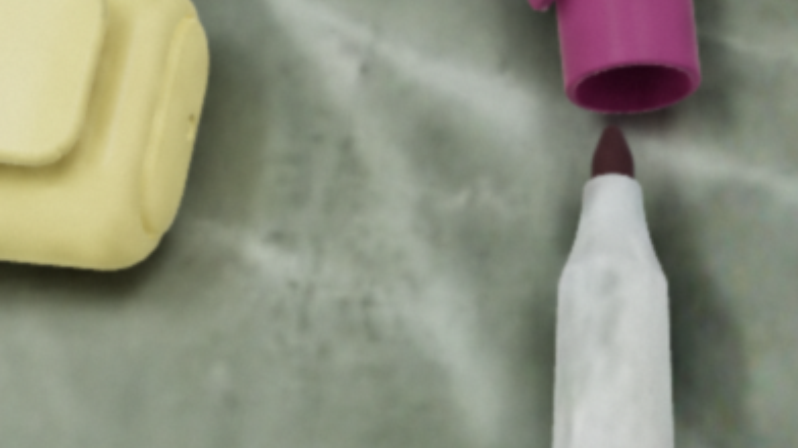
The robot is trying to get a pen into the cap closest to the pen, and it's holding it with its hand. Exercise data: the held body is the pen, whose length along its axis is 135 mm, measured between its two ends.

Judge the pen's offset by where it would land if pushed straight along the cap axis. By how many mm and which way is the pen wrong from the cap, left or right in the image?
1.9 mm left
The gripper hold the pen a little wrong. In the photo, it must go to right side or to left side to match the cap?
Right side
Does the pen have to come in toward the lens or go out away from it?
out
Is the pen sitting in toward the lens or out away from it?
in
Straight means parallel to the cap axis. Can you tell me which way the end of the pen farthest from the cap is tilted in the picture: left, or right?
Left
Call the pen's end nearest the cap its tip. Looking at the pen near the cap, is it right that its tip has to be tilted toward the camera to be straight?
Yes
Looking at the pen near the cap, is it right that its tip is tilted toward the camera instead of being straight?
No
